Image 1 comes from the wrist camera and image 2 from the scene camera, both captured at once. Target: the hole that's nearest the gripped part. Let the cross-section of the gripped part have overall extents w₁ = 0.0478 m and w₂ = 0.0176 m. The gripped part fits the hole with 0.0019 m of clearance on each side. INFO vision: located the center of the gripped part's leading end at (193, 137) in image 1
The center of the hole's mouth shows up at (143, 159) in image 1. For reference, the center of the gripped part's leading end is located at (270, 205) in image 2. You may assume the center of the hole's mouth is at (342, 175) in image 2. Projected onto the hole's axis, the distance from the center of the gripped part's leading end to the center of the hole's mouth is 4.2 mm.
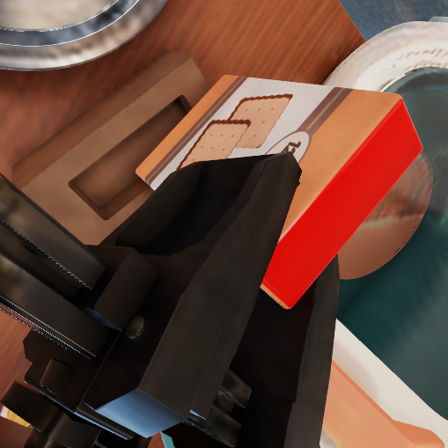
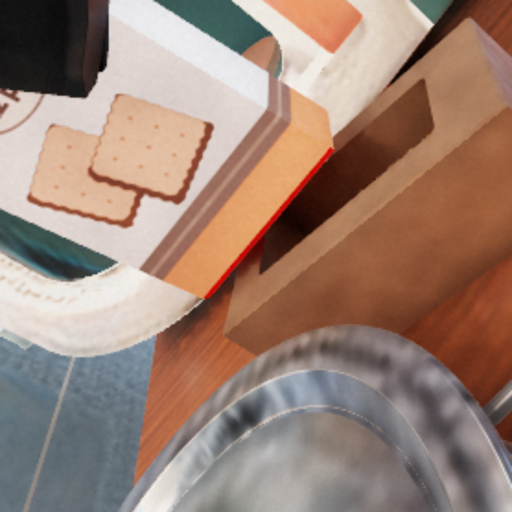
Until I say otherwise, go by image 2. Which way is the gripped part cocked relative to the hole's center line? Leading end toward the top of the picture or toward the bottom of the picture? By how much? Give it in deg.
up, 6°
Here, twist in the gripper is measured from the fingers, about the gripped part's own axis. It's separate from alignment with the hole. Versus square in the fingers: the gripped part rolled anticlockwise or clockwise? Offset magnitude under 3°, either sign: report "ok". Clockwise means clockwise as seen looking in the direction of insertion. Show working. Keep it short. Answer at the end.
Across its leading end, its midline runs from (211, 275) to (334, 129)
Square in the fingers, that would run from (212, 267) to (334, 135)
So it's rolled about 6° anticlockwise
So: anticlockwise
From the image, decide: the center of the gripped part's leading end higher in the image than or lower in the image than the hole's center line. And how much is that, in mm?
lower, 14.3 mm
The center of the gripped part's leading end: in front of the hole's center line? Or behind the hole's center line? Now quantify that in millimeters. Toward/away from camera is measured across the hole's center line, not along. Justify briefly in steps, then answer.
Image 2: leading end at (270, 205), hole at (342, 175)
Image 1: leading end at (193, 137), hole at (143, 159)
Let g be the gap along the axis, d the offset away from image 2's camera, and s the offset downward in image 2
s ≈ 14.3 mm
In image 2 it looks 9.1 mm out along the axis: 0.91 g + 0.41 d - 0.02 s = 9.1
In image 1 it looks 19.5 mm across the axis (right is positive): 0.56 d + 0.83 s = 19.5
Solving: g = 4.2 mm, d = 13.6 mm
So: behind, 13.6 mm
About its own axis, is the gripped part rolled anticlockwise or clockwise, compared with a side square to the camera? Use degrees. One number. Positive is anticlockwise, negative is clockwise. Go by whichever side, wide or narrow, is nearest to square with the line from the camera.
-32
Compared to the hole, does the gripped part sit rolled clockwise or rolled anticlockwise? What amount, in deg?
anticlockwise, 7°
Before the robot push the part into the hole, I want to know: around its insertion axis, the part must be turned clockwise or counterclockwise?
Clockwise
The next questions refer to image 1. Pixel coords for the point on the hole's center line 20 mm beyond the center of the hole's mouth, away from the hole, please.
(160, 180)
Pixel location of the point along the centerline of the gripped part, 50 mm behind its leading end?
(277, 175)
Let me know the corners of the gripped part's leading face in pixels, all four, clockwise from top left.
(223, 72), (248, 107), (165, 199), (132, 170)
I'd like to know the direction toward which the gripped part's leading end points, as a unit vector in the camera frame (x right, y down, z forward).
[-0.46, -0.30, 0.83]
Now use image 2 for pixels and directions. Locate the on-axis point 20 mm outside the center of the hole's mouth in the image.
(271, 121)
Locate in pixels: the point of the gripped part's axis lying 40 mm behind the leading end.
(108, 118)
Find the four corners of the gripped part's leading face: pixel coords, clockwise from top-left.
(330, 110), (337, 150), (207, 303), (215, 250)
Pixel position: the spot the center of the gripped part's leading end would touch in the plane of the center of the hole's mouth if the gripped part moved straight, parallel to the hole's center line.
(284, 214)
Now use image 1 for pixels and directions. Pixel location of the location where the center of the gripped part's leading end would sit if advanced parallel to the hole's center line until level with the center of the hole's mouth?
(189, 133)
